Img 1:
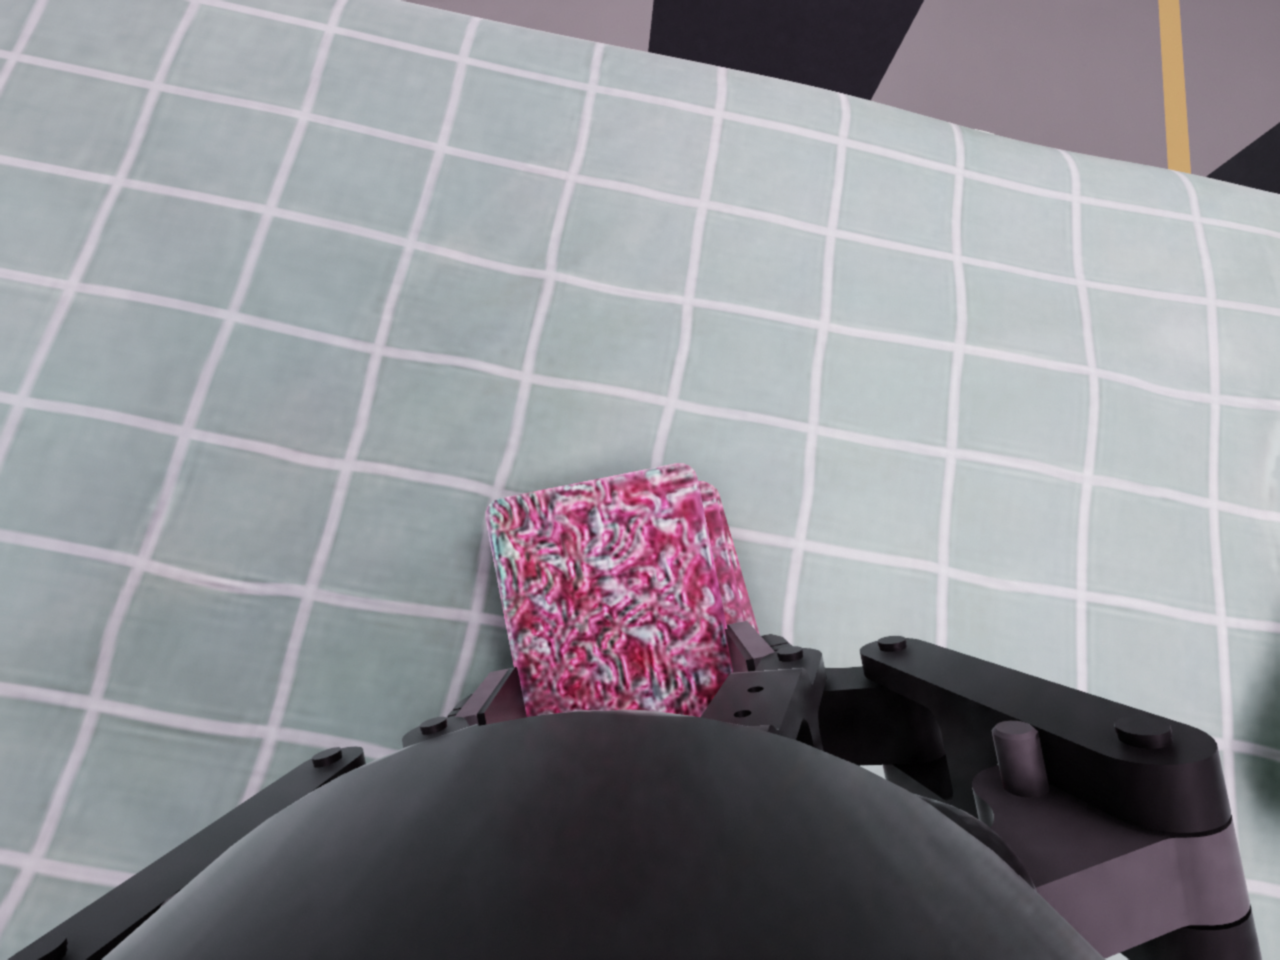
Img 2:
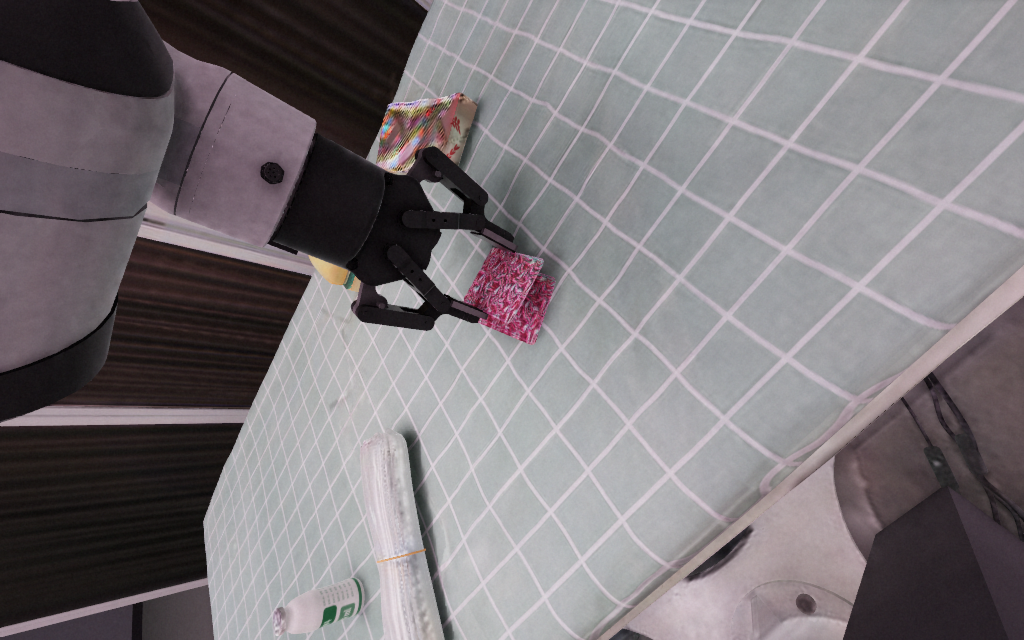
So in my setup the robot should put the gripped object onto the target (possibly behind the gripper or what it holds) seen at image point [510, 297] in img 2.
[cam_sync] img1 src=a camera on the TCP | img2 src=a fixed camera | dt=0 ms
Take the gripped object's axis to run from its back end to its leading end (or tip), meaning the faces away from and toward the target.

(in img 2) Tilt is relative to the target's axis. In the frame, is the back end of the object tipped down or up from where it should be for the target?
up
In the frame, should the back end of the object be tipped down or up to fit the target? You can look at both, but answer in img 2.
down
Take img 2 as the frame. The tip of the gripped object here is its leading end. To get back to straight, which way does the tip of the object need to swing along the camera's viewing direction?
Away from the camera
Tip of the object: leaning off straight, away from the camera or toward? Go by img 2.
Toward
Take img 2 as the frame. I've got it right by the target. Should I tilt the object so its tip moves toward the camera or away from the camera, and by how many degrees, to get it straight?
Tip away from the camera, 11°
